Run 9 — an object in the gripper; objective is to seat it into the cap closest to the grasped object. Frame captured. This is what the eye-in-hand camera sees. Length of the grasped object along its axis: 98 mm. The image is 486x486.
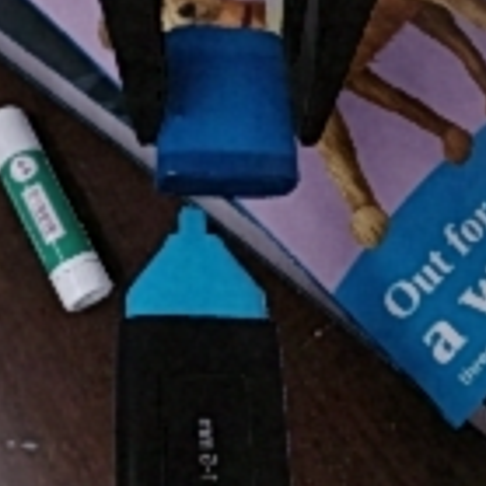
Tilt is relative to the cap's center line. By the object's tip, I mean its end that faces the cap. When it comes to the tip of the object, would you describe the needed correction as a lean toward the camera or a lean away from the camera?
Toward

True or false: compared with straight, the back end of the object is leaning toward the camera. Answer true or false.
true

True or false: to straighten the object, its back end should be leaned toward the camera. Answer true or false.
false

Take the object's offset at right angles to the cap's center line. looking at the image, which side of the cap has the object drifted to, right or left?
left

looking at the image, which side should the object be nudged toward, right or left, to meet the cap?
right

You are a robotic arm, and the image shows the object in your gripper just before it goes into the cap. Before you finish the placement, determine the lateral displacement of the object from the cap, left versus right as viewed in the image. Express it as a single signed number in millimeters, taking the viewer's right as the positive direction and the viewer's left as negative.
-6.7 mm
